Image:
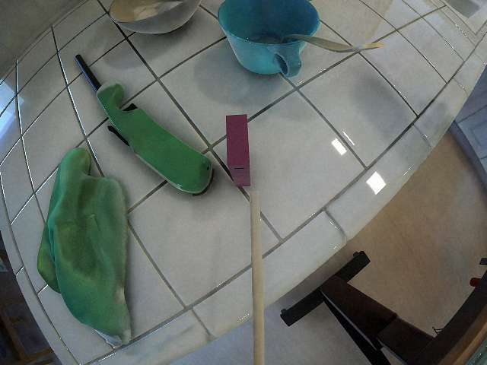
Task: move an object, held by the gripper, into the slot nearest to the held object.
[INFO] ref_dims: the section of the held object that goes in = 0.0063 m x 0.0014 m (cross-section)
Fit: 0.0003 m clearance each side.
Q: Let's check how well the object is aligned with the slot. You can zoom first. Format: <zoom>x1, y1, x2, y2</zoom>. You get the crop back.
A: <zoom>200, 150, 300, 250</zoom>
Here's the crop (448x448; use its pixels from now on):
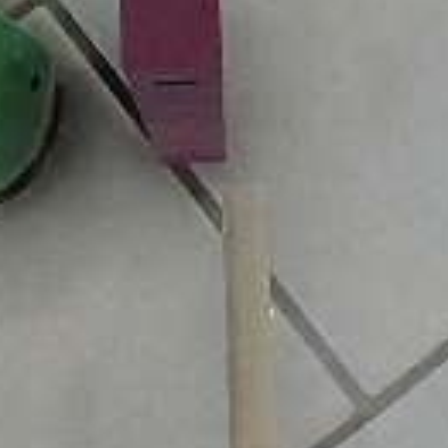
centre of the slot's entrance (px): (176, 83)
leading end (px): (243, 184)
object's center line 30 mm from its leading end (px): (250, 387)
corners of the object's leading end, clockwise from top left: (221, 183), (265, 182), (265, 186), (221, 187)
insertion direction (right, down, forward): [-0.05, -0.98, 0.19]
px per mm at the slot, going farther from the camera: 1.7
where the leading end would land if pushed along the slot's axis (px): (237, 87)
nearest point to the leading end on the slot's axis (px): (181, 183)
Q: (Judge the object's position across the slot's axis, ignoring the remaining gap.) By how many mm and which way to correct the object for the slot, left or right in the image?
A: 9 mm left
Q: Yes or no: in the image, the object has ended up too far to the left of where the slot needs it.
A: No
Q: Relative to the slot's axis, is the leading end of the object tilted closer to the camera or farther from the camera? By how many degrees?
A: farther, 16°
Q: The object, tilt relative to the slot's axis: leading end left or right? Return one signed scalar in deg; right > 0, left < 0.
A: 1
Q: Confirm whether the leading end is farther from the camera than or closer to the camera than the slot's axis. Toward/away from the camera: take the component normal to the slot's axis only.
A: farther
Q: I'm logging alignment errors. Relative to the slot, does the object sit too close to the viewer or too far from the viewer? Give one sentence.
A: It sits too far from the viewer.
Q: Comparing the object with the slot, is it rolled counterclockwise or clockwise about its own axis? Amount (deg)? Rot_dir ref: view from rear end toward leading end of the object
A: Hard to tell from this view: probably between 20° clockwise and 16° counterclockwise. A closer look or another angle would help.
